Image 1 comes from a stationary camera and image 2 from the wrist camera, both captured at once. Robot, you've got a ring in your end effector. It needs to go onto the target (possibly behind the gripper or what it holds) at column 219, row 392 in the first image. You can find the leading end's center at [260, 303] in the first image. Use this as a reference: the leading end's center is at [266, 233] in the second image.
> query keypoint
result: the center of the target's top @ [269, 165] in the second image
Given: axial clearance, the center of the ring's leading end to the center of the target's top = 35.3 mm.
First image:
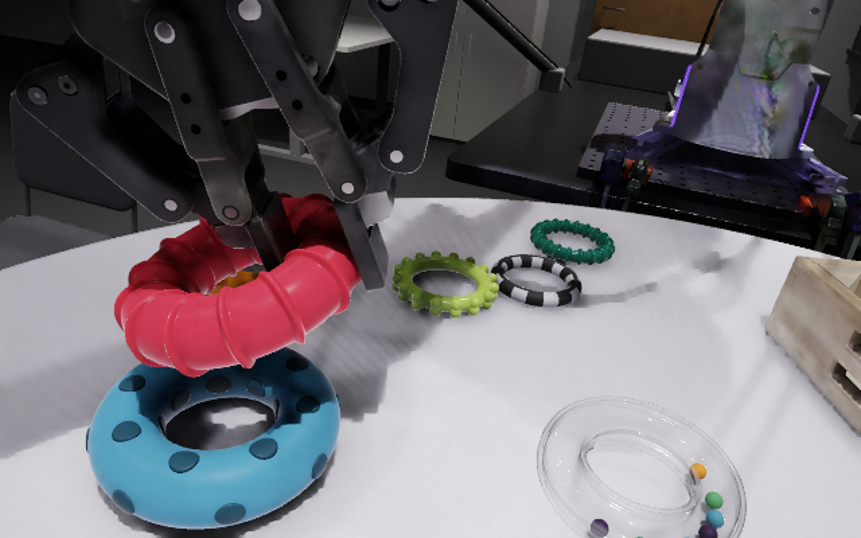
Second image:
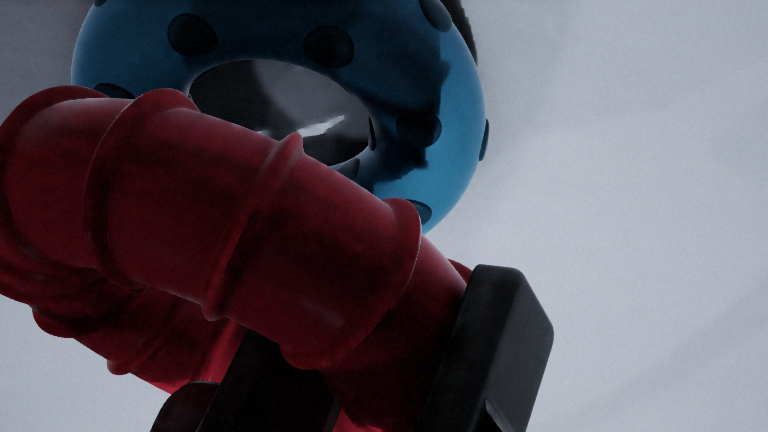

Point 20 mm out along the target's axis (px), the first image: [216, 352]
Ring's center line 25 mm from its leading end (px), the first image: [235, 250]
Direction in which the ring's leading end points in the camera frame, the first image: [0.24, 0.82, 0.53]
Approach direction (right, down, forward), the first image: [-0.11, 0.87, 0.48]
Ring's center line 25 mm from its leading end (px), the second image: [203, 355]
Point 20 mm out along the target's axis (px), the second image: [253, 232]
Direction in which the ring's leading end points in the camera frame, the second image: [0.36, -0.82, 0.45]
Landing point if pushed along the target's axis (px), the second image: [295, 105]
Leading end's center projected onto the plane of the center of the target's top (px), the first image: [262, 373]
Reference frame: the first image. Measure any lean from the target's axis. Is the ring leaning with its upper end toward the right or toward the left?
Its upper end is leaning toward the left.
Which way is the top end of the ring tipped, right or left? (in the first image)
It's tipped left.
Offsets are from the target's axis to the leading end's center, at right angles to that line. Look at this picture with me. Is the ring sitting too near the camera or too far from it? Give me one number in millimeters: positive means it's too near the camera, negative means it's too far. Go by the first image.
-9.4 mm
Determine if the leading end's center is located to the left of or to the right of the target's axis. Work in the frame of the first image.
Right
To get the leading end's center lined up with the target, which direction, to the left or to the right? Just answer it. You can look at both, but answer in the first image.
Left
